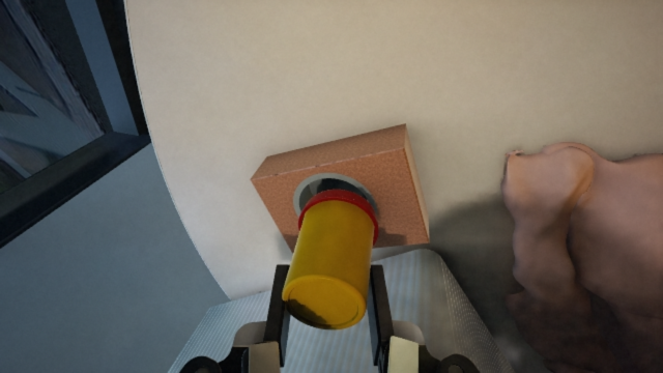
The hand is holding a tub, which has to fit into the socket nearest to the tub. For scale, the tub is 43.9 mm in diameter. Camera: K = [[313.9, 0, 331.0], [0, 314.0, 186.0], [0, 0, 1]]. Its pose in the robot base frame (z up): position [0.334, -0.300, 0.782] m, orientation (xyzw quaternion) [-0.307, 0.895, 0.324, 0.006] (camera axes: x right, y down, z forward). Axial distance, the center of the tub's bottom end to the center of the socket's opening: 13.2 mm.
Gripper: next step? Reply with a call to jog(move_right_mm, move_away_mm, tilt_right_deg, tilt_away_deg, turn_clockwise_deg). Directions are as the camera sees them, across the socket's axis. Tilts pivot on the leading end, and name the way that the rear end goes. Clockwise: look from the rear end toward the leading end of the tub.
jog(-4.9, 5.4, -3, 3, 0)
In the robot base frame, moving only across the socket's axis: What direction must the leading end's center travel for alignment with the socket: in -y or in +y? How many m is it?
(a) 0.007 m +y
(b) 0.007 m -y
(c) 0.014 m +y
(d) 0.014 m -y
a
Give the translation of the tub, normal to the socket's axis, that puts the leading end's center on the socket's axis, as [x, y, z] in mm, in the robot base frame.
[2.6, 6.8, 0.0]
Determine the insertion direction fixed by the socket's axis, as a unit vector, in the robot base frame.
[0.00, 0.00, -1.00]
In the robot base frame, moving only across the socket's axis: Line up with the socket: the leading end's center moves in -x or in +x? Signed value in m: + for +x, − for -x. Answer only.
+0.003
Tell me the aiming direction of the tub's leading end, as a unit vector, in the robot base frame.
[0.03, 0.07, -1.00]
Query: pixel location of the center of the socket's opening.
[334, 208]
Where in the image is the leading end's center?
[339, 219]
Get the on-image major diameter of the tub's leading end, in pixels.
74 px
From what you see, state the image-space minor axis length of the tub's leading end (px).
57 px
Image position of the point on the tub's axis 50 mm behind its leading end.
[325, 292]
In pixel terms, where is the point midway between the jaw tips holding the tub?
[328, 275]
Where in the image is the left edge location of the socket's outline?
[299, 198]
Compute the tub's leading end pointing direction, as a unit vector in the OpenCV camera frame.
[0.15, -0.55, 0.82]
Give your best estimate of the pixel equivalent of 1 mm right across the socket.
1.6
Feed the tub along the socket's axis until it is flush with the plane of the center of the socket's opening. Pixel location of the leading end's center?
[343, 204]
